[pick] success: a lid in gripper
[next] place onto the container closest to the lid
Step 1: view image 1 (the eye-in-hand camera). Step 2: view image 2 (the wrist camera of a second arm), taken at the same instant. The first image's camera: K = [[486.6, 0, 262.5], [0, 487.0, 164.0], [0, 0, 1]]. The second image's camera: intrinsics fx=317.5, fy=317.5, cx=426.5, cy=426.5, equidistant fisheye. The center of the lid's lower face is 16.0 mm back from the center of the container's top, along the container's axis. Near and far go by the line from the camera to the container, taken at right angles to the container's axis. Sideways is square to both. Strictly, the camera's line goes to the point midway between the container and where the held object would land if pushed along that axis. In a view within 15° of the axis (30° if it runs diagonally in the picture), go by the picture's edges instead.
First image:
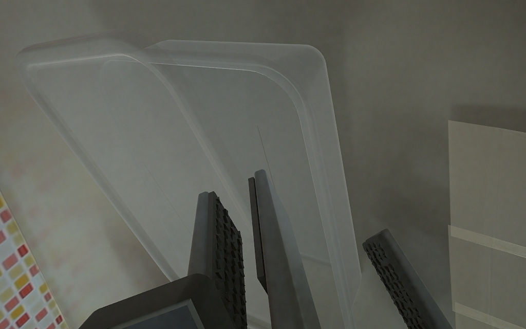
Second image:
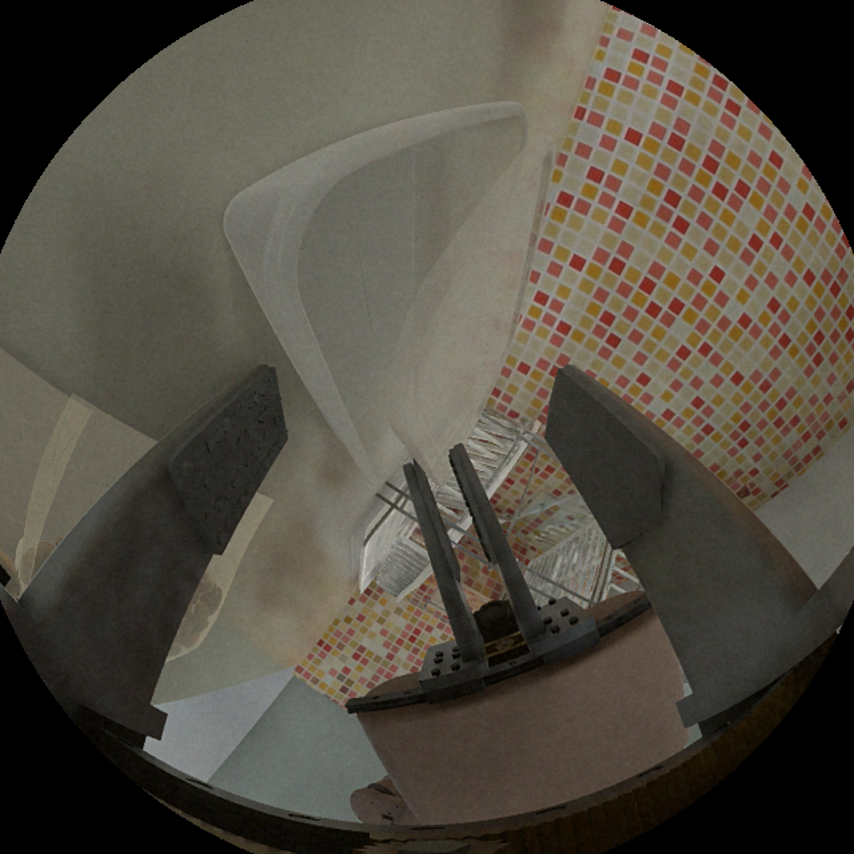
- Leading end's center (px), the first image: (176, 207)
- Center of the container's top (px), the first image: (227, 214)
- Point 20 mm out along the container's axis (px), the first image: (202, 243)
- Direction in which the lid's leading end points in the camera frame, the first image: [0.58, -0.63, 0.52]
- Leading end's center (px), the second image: (483, 350)
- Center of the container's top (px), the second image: (440, 331)
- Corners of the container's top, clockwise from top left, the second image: (226, 208), (538, 100), (473, 355), (378, 494)
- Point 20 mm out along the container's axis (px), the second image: (484, 354)
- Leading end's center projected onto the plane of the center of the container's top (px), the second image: (452, 334)
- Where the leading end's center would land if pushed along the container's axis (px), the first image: (198, 185)
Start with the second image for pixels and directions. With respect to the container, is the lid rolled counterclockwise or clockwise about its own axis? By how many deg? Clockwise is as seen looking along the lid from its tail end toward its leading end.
9 deg counterclockwise
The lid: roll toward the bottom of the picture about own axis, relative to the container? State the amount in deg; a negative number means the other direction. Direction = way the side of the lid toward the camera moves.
9
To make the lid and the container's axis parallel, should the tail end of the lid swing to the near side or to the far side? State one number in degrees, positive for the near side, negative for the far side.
-1
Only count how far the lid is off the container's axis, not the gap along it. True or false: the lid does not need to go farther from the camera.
True
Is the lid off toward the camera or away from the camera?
away from the camera
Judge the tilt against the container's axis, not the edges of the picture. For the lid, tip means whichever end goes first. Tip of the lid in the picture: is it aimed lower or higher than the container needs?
lower
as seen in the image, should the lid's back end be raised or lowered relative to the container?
it should be lowered.
